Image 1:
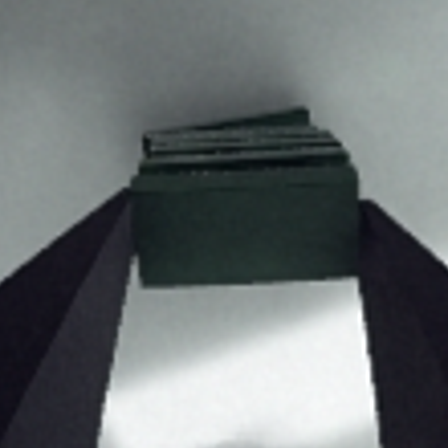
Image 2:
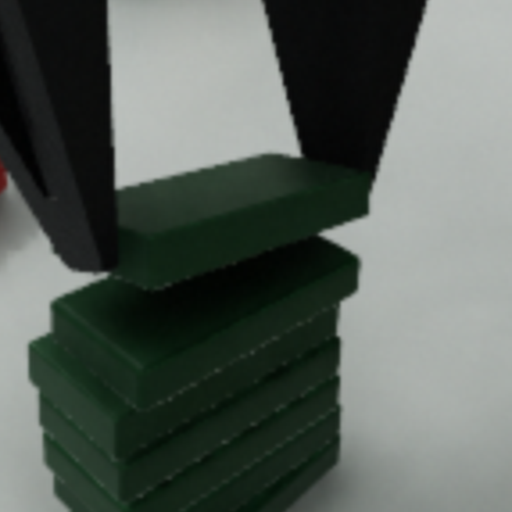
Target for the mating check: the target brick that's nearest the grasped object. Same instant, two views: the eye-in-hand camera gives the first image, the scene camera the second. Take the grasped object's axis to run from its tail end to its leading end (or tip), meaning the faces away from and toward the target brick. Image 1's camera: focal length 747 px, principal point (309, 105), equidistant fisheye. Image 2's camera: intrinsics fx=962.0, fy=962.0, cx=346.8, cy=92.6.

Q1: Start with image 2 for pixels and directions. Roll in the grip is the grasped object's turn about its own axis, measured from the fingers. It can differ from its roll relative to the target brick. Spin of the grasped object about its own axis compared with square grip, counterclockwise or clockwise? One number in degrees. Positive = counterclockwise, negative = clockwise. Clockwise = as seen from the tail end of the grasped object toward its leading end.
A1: 6.1
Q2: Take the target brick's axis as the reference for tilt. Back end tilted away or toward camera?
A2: away
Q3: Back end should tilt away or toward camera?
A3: toward
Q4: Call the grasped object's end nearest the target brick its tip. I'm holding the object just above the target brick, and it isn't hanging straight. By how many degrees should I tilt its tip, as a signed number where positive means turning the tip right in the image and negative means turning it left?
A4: -3.2°
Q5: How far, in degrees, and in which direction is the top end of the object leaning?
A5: 3.2° to the left
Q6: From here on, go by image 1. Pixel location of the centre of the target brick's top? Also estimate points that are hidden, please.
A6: (245, 210)
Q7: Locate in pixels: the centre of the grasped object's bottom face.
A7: (246, 219)
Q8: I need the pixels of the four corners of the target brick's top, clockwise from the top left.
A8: (135, 165), (348, 151), (350, 252), (144, 268)
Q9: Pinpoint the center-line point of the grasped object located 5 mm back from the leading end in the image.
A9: (246, 232)
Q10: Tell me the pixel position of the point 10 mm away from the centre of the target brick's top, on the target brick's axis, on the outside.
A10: (250, 226)
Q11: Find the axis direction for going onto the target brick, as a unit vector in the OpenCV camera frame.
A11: [-0.17, -0.16, 0.97]
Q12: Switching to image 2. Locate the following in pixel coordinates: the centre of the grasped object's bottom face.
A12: (221, 234)
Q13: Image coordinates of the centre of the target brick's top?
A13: (215, 275)
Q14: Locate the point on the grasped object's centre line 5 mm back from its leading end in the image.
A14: (220, 200)
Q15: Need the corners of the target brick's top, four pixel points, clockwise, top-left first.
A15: (44, 298), (269, 203), (366, 255), (141, 374)
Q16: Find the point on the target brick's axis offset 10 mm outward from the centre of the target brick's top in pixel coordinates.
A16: (217, 215)
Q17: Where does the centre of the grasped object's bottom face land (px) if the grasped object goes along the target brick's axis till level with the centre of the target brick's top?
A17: (219, 276)
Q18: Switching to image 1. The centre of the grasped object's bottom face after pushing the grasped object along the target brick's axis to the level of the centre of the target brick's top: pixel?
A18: (243, 208)
